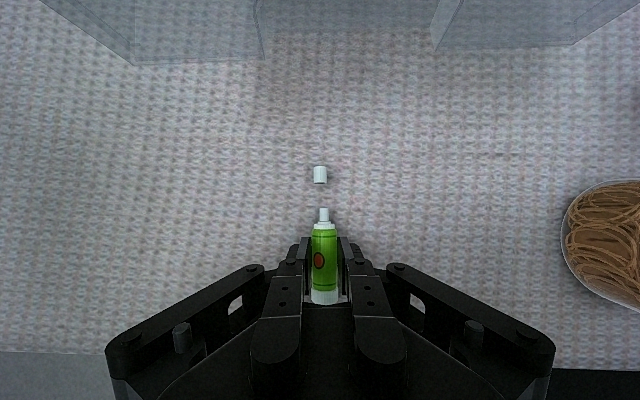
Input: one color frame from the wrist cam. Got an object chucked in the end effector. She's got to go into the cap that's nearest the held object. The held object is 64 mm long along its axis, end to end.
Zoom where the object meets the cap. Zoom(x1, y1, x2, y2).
zoom(270, 170, 370, 270)
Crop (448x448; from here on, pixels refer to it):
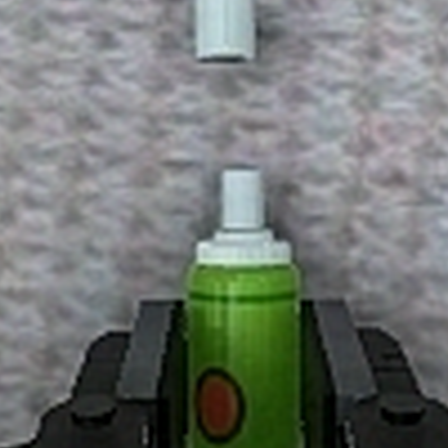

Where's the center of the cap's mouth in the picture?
[224, 58]

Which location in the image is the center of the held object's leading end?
[242, 171]

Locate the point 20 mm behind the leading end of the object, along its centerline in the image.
[243, 298]

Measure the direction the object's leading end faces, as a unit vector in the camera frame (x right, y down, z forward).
[-0.01, -1.00, 0.04]

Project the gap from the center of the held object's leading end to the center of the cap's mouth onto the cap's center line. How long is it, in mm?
17.7 mm

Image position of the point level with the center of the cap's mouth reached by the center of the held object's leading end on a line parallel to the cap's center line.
[241, 59]

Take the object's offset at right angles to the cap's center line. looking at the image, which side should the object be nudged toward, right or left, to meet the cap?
left

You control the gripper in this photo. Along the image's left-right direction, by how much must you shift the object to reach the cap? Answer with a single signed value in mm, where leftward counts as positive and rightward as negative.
+2.6 mm

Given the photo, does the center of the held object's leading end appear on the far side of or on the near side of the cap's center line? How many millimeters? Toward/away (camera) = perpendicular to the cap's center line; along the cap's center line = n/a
Unclear from this view: probably between 9.0 mm to the near side and 17.0 mm to the far side. I'd look again from closer, or from another side.

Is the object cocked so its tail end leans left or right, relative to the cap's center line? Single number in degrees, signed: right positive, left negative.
0
